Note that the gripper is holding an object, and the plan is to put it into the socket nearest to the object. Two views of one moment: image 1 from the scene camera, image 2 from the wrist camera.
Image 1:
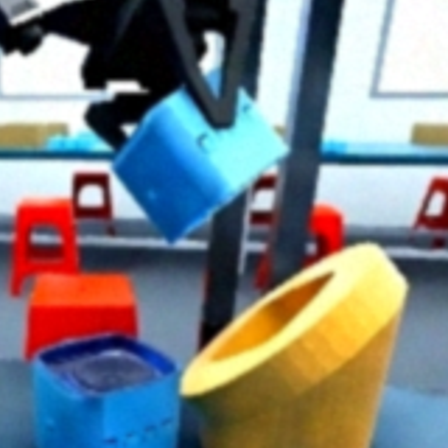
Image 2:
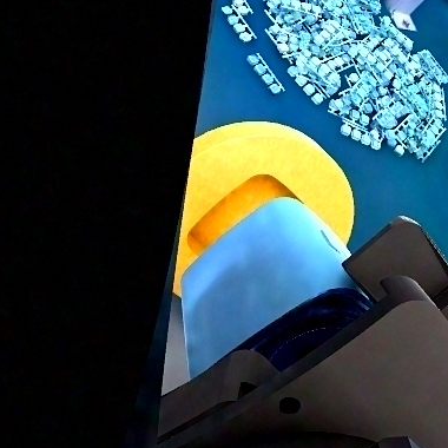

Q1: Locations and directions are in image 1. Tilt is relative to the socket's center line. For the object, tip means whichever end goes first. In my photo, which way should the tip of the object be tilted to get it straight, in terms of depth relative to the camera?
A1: Away from the camera

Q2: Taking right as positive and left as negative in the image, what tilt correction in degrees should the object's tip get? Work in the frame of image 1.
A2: 1.9°

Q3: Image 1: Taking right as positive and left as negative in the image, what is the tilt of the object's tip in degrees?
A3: -1.9°

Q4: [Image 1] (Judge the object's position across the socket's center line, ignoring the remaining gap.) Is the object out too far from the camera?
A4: Yes
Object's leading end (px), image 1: (227, 201)
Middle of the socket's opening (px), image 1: (268, 319)
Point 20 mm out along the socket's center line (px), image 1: (248, 294)
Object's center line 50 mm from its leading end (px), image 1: (178, 137)
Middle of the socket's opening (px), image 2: (255, 236)
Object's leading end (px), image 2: (272, 277)
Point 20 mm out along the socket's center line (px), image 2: (263, 253)
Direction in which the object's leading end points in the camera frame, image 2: [-0.17, -0.39, 0.90]
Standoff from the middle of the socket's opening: 73 mm
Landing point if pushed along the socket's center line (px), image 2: (242, 204)
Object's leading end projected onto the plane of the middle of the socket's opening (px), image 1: (301, 290)
